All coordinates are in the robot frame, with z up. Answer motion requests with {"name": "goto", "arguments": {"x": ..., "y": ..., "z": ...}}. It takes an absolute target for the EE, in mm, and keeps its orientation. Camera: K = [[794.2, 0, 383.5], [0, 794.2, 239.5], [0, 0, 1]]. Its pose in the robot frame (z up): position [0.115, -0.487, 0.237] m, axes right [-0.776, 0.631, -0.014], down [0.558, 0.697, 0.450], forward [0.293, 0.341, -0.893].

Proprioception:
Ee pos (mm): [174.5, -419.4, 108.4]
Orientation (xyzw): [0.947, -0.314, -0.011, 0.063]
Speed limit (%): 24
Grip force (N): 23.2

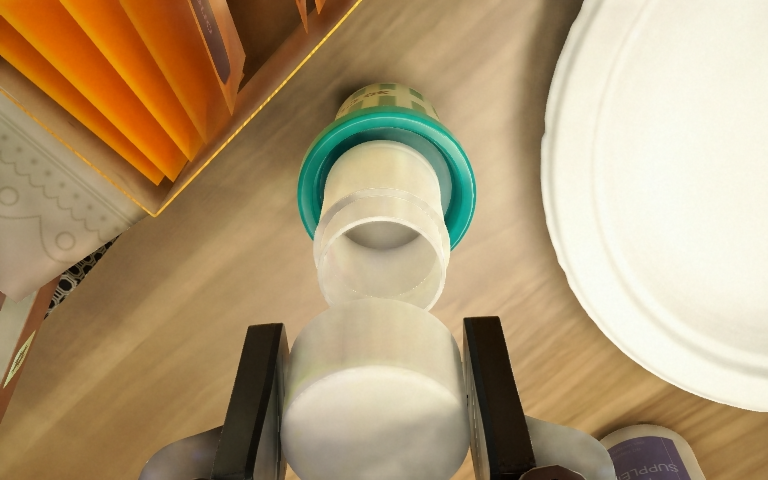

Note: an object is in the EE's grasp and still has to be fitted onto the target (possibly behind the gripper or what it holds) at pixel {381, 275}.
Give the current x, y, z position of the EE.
[174.5, -419.4, 108.4]
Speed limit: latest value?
24%
